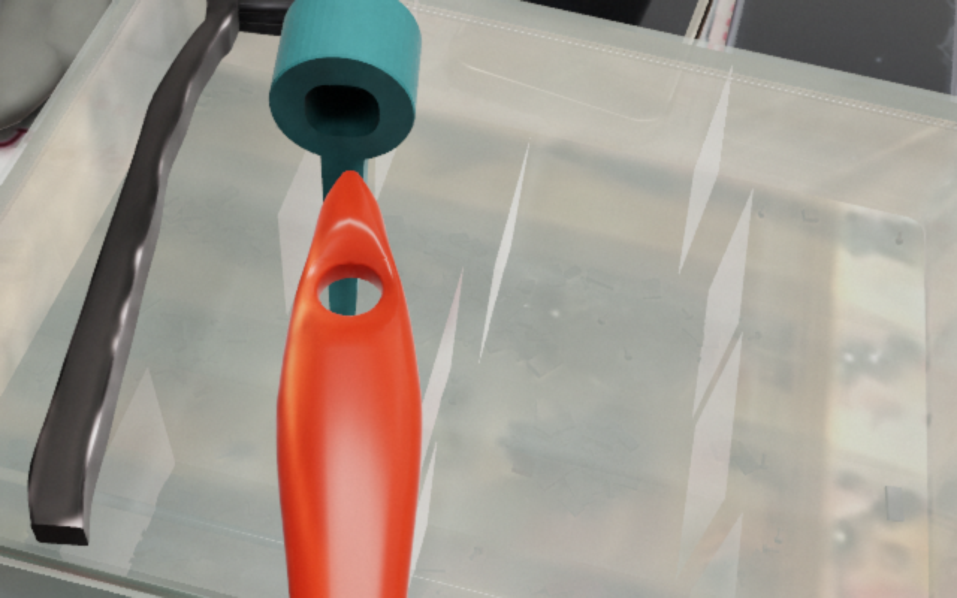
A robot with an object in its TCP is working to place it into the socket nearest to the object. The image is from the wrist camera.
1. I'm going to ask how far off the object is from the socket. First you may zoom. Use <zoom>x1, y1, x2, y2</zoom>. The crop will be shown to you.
<zoom>140, 0, 490, 350</zoom>
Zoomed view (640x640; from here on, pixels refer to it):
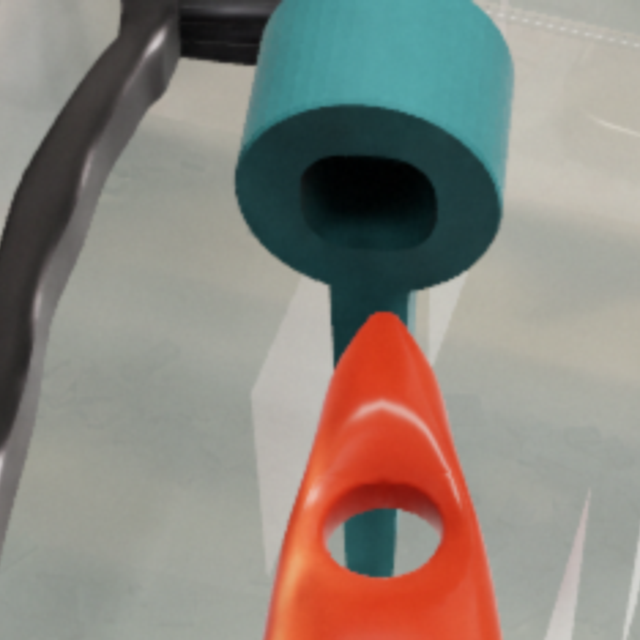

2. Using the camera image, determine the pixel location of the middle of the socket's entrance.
(368, 203)

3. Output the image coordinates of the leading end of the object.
(384, 323)

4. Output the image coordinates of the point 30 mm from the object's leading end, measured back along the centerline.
(383, 572)

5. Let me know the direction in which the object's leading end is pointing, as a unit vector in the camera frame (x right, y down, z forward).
[-0.06, -0.81, 0.58]

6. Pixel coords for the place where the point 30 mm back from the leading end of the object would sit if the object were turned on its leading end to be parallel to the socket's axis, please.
(351, 573)

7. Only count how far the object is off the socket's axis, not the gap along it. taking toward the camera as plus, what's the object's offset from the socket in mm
-11 mm

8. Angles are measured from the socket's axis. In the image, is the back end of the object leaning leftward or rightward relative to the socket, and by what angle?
Rightward, 5°

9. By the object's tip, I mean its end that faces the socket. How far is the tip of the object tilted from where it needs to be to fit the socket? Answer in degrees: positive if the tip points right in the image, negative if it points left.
-5°

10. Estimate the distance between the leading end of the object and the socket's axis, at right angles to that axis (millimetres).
12 mm
